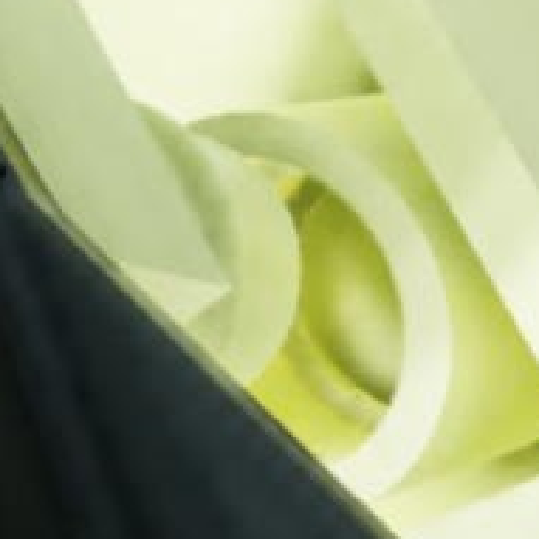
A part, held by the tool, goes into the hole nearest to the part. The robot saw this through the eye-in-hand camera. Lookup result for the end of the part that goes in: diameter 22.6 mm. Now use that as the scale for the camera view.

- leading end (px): x=187, y=276
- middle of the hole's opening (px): x=256, y=315
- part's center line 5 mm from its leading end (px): x=148, y=267
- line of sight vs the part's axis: 35 degrees
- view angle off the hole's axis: 36 degrees
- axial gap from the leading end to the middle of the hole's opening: 5.4 mm
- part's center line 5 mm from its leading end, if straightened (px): x=146, y=285
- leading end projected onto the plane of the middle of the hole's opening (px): x=228, y=267

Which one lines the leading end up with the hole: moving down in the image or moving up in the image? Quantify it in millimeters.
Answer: down, 4.1 mm

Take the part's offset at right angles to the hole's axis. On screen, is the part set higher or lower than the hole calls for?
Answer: higher

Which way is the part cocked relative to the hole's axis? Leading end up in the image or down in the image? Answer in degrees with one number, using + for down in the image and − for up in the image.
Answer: 15

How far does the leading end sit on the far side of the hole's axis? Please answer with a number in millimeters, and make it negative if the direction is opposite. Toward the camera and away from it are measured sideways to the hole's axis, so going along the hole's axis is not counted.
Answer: 1.3

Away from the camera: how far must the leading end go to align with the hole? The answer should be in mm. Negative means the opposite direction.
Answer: -1.3

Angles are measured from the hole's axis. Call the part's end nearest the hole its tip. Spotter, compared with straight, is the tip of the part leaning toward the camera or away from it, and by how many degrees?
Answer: Away from the camera, 6°

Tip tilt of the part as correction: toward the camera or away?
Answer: As correction, the tip should be tilted 6° toward the camera.
